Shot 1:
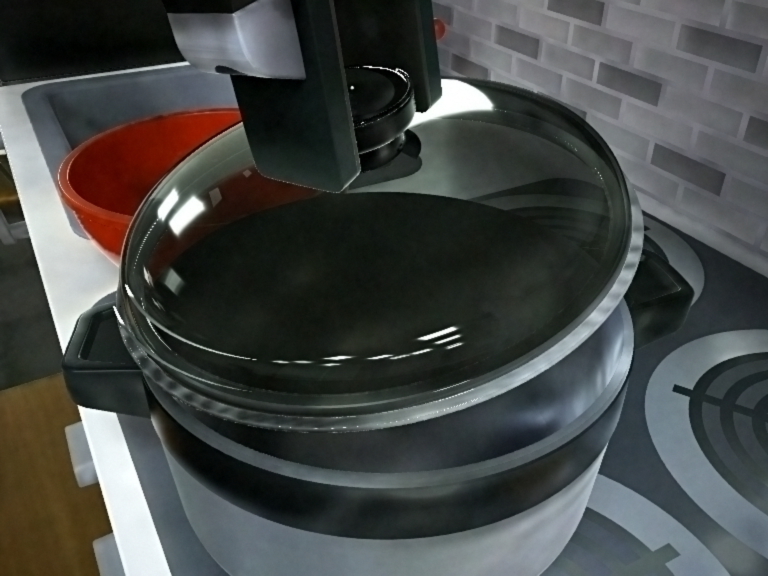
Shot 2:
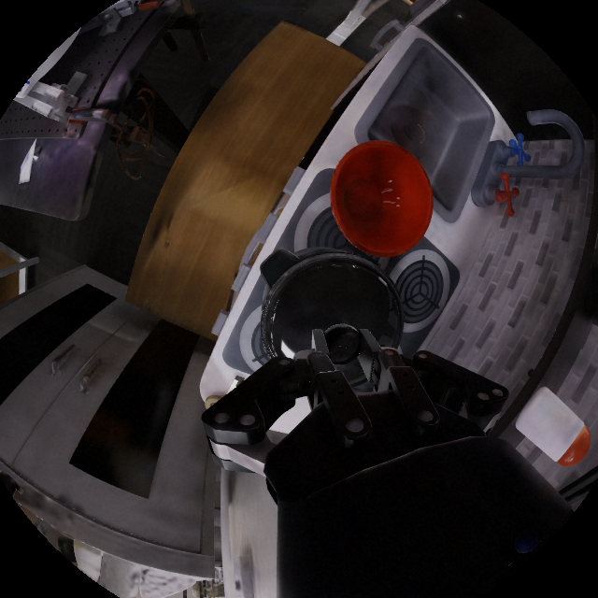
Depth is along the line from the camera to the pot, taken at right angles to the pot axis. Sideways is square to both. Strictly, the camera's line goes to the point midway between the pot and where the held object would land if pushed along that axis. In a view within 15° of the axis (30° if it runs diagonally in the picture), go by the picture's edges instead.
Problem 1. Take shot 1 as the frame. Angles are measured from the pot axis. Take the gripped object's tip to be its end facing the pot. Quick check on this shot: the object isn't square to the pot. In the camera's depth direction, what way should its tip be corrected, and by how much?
Toward the camera, 6°

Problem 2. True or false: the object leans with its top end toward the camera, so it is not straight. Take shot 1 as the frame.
True

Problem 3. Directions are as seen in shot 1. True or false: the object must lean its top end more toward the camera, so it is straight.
False

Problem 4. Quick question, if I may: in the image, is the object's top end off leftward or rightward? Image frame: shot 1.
It is off 10° leftward.

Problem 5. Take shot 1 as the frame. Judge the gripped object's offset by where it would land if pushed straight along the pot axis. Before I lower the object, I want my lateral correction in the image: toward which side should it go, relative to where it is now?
The right.

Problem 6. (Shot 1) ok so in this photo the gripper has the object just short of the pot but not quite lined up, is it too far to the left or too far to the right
too far to the left

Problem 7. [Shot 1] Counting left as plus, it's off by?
1 mm
